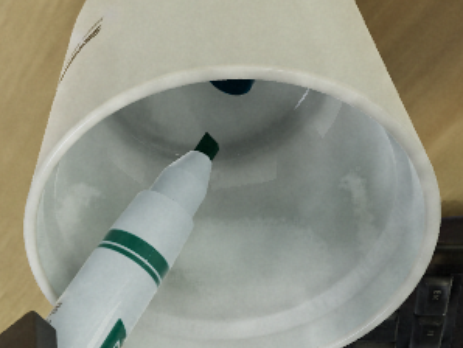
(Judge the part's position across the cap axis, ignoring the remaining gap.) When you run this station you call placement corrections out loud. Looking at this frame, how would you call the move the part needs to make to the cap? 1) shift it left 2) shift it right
1
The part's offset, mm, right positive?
5.0 mm
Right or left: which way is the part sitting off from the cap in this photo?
right
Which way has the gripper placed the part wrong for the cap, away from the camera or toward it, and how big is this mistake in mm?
Toward the camera, 4.8 mm.
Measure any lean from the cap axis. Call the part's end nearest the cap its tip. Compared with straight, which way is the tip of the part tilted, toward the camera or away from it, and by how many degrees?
Toward the camera, 2°
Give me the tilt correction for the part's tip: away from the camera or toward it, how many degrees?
Away from the camera, 2°
